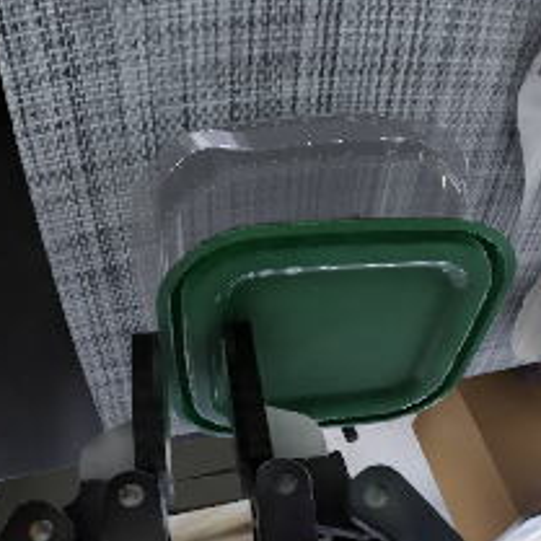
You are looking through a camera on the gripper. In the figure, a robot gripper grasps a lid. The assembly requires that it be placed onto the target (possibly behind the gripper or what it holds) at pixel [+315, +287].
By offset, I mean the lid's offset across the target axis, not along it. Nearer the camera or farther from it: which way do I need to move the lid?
Nearer the camera.

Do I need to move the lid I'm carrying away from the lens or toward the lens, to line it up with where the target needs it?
I need to move it toward the lens.

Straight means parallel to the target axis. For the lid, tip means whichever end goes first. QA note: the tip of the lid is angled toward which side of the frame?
Right
